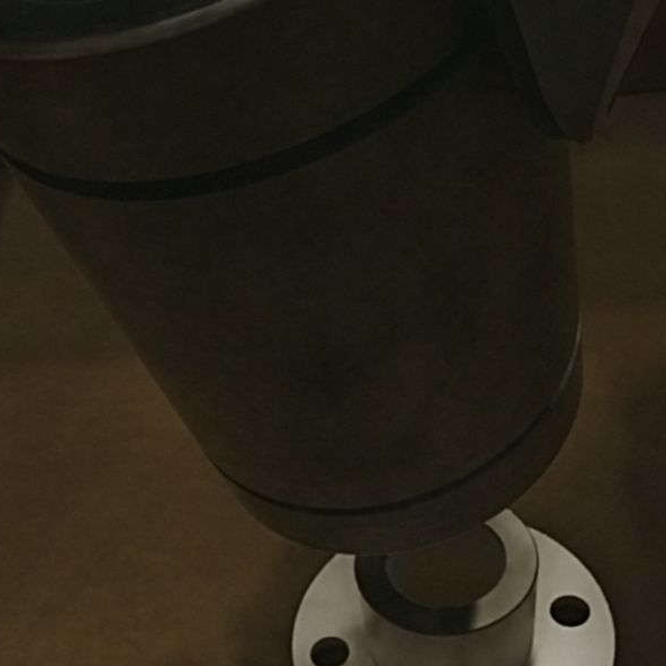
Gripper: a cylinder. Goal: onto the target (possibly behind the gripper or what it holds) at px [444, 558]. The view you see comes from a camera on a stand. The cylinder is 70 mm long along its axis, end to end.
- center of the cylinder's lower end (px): [389, 391]
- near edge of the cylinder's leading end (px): [406, 554]
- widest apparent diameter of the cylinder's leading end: 379 px
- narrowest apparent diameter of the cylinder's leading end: 294 px
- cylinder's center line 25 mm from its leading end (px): [343, 258]
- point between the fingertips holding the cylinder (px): [266, 103]
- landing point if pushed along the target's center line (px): [403, 525]
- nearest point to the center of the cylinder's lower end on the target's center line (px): [436, 425]

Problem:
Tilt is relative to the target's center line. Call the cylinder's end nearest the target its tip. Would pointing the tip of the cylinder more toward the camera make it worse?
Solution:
No

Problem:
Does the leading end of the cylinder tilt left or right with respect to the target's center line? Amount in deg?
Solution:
8° right

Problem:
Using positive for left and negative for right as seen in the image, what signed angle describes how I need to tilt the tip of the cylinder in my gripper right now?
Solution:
8°

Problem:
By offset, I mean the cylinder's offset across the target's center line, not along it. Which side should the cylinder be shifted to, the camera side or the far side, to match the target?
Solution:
The camera side, 7.6 mm.

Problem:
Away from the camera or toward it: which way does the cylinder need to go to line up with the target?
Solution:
toward
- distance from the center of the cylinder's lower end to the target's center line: 0.96 cm
